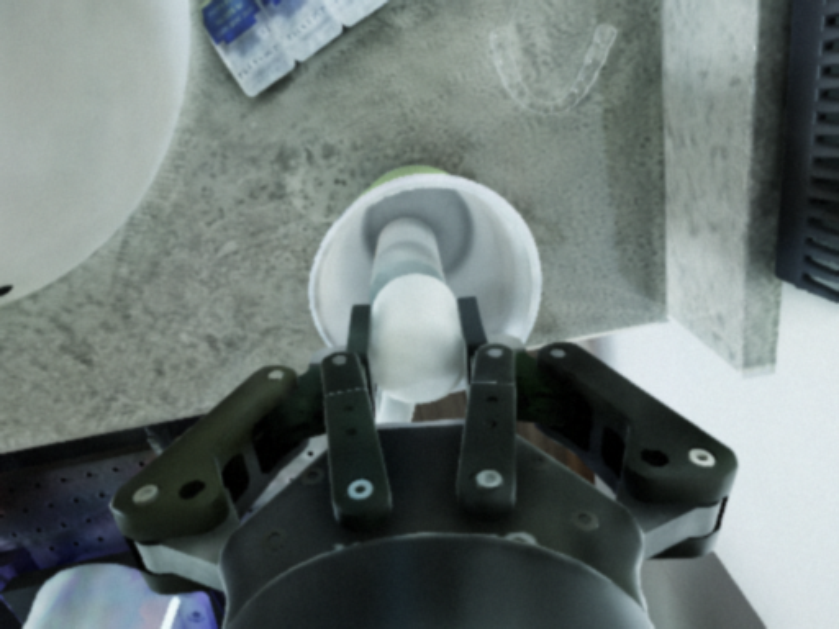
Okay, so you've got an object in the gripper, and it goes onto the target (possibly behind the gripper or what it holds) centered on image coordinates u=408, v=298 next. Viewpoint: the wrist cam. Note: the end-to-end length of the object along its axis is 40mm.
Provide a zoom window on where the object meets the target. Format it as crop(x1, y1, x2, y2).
crop(340, 210, 510, 380)
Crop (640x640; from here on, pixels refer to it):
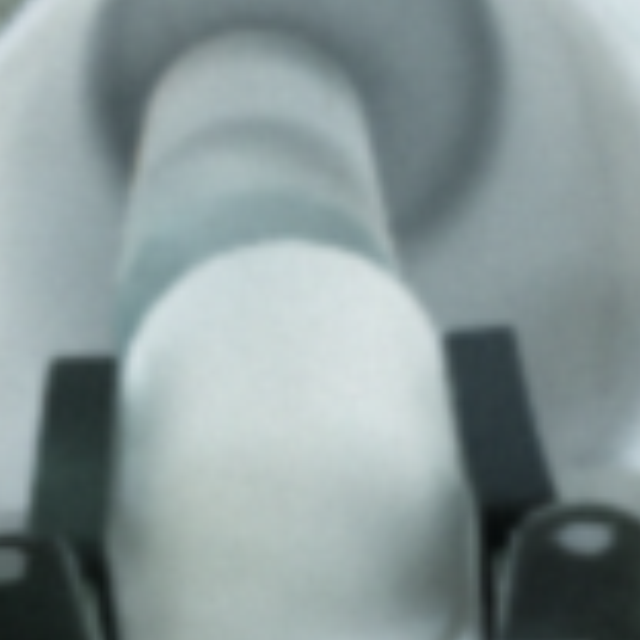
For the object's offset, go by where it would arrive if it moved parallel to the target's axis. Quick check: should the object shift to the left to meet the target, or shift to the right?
It should shift to the left.
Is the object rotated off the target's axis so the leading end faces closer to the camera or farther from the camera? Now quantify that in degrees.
3.3 degrees closer
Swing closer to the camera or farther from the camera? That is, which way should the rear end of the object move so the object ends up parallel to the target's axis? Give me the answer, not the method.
Closer
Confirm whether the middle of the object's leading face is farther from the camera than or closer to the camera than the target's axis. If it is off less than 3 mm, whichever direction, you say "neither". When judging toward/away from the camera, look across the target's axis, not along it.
neither
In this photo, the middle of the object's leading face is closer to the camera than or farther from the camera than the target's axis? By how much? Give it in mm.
1 mm closer
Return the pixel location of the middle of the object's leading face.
[284, 388]
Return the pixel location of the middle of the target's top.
[261, 333]
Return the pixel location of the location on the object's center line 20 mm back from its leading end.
[290, 477]
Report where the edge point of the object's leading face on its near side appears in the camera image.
[275, 239]
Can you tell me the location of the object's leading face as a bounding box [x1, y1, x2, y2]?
[126, 241, 441, 523]
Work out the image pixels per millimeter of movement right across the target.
8.5
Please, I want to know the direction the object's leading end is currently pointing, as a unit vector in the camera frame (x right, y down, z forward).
[-0.04, -0.45, 0.89]
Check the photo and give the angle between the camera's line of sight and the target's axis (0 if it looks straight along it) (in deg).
21.5
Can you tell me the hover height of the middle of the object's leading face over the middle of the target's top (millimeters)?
18
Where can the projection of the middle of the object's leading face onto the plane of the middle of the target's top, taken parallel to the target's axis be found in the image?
[279, 328]
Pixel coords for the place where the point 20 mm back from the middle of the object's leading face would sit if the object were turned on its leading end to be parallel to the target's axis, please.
[289, 466]
